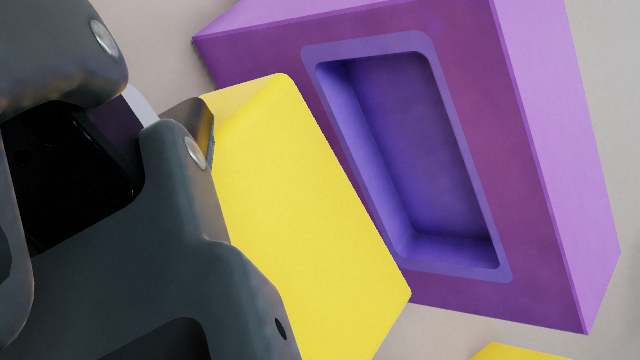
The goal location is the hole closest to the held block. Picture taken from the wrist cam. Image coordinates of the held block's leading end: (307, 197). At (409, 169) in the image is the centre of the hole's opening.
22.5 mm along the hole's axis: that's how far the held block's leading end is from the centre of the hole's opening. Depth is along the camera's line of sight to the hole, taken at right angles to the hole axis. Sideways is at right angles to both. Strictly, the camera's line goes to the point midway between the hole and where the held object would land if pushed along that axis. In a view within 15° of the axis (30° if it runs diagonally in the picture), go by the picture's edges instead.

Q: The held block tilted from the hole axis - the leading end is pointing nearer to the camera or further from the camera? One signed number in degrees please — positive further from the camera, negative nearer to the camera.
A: +2

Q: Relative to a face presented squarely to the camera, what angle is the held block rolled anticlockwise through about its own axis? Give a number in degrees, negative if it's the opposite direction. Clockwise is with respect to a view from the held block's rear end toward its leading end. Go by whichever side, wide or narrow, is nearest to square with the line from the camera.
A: -30

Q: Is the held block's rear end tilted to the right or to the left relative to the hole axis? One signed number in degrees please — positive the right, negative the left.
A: +1

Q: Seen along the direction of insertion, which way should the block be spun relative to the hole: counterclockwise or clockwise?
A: It should be spun clockwise.

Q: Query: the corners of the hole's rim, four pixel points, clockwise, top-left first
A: (310, 63), (424, 49), (502, 270), (398, 257)

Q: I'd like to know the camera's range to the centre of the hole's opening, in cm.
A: 16.1 cm

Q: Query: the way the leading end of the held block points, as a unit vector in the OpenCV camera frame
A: [0.51, -0.60, 0.61]

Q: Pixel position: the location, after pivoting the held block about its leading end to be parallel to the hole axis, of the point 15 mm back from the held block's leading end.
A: (269, 241)

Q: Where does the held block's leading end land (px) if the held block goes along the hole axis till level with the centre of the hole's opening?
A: (356, 141)
